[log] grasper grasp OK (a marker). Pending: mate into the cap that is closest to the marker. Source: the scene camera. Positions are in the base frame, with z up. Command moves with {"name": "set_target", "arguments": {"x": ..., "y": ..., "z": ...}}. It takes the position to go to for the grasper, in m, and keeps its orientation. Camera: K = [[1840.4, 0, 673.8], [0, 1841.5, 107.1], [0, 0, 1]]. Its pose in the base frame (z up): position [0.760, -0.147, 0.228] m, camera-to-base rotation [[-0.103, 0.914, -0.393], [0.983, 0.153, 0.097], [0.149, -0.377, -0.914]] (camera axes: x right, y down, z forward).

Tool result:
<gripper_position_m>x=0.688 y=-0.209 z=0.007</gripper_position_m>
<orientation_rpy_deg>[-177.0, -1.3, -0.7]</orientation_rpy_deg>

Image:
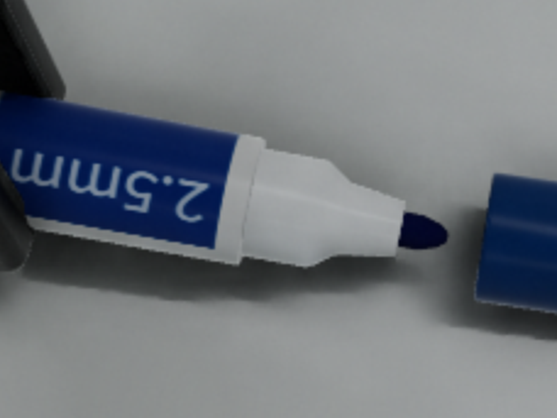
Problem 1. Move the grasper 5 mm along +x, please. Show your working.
Now at x=0.688 y=-0.209 z=0.007
Move by x=0.005 y=0.000 z=0.000
x: 0.688 + 0.005 = 0.693
y: -0.209 + 0.000 = -0.209
z: 0.007 + 0.000 = 0.007
=> {"name": "set_target", "arguments": {"x": 0.693, "y": -0.209, "z": 0.007}}
